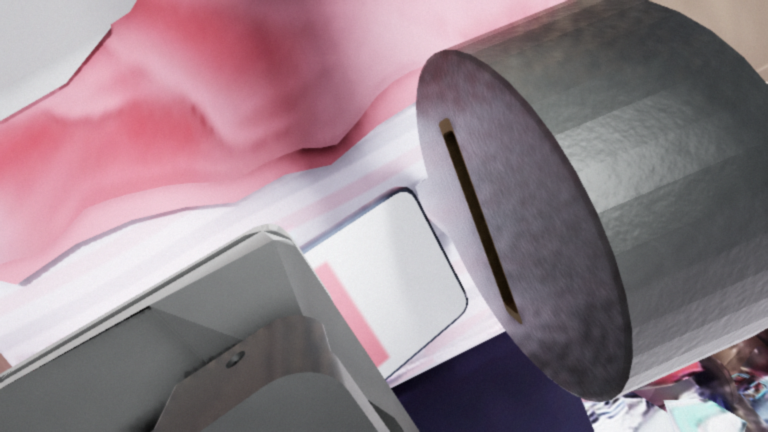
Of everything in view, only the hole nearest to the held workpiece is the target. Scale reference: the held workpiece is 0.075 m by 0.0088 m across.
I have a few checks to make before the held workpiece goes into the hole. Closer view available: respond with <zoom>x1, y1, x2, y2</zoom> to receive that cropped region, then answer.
<zoom>260, 30, 650, 420</zoom>
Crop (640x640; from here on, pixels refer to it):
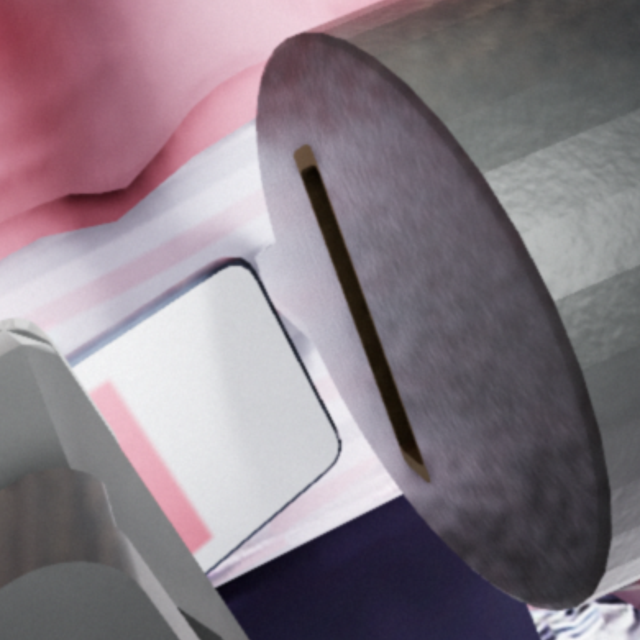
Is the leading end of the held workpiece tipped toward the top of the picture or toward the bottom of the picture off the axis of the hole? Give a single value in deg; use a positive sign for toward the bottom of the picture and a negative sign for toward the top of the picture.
-13
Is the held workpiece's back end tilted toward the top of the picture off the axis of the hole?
No
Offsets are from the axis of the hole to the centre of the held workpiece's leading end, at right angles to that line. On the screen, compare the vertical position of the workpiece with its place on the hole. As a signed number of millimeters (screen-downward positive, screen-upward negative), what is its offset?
+1.5 mm
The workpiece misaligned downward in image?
Yes
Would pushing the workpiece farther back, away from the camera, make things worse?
Yes
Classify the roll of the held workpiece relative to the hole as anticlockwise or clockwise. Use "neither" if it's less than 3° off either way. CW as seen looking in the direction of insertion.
Clockwise
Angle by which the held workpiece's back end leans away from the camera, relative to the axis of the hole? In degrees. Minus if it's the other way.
-12
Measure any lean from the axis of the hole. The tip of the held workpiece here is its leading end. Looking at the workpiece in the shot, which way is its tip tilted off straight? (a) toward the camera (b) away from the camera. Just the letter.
b
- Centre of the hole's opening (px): (362, 319)
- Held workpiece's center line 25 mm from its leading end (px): (229, 403)
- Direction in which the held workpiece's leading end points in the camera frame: [0.80, -0.54, 0.27]
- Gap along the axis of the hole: 14.3 mm
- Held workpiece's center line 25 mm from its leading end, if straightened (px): (218, 386)
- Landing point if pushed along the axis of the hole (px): (338, 336)
